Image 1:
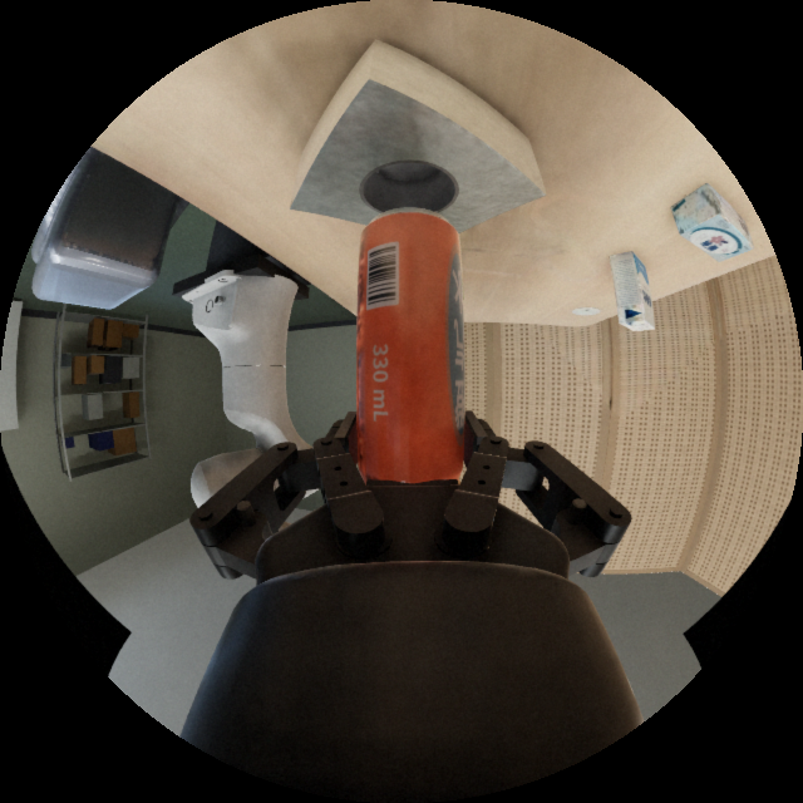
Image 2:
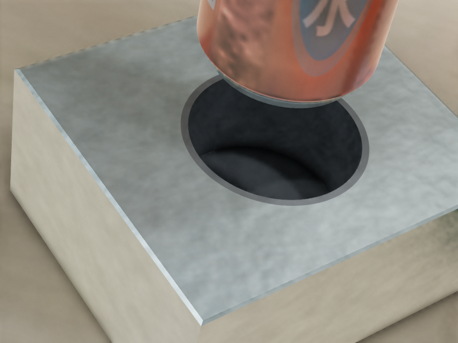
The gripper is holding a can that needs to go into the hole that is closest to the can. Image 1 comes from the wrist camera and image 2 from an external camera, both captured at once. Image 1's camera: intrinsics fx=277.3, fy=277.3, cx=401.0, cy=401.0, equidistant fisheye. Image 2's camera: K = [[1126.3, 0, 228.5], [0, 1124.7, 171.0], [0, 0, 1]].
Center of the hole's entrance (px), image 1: [409, 192]
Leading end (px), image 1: [409, 230]
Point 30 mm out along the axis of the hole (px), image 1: [410, 229]
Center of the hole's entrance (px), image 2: [275, 132]
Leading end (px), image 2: [284, 54]
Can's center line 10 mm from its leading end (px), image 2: [290, 30]
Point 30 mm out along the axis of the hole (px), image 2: [294, 65]
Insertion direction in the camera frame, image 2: [-0.16, 0.67, 0.72]
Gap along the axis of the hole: 33.1 mm
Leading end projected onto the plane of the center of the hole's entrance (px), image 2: [264, 129]
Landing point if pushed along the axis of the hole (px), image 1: [408, 188]
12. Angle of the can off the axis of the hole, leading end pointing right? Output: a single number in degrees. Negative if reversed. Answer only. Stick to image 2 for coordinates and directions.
+1
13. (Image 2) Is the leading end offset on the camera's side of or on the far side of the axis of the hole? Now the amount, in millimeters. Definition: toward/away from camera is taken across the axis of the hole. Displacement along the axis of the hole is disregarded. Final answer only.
Far side, 0.1 mm
